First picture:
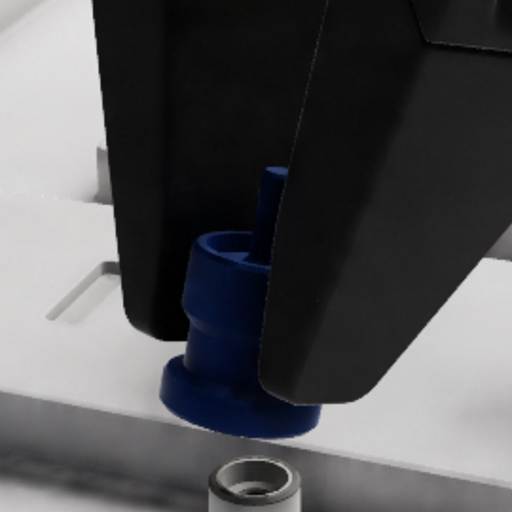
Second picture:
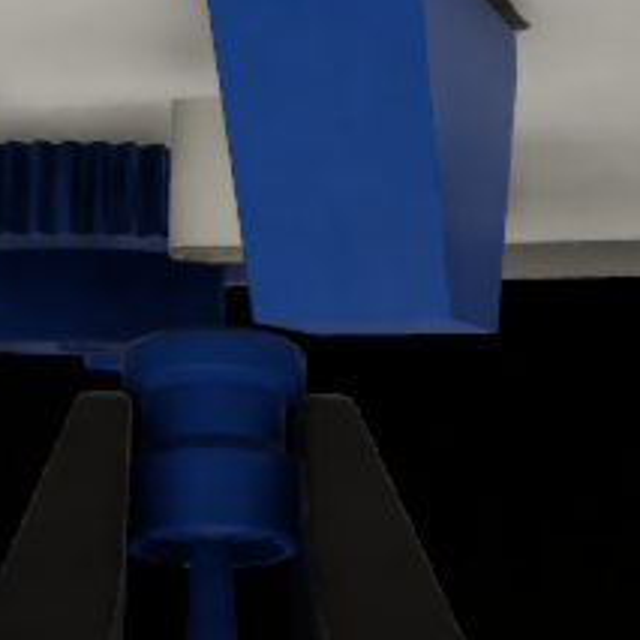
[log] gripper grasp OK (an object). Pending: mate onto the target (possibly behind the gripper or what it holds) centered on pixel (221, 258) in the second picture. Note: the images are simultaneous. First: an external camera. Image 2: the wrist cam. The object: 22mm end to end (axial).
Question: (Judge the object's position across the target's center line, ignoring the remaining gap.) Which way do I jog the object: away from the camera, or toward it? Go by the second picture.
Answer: toward
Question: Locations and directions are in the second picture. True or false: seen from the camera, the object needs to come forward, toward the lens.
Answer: True
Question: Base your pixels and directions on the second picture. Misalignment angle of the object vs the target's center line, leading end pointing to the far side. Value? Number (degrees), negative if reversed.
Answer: +15
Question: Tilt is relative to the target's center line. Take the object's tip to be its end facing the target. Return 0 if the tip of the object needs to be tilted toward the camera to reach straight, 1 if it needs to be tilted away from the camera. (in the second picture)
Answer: 0
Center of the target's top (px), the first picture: (254, 476)
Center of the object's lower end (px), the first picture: (237, 411)
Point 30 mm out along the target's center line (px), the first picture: (251, 175)
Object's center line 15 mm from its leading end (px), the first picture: (268, 252)
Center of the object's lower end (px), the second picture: (213, 354)
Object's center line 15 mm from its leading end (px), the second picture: (211, 548)
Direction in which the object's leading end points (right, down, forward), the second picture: [0.01, -0.87, 0.48]
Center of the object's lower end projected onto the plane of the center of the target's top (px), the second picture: (214, 260)
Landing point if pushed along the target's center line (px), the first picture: (238, 481)
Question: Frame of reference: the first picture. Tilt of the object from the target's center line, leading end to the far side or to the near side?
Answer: Near side
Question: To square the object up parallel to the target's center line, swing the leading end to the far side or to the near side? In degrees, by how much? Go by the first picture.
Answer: Far side, 11°
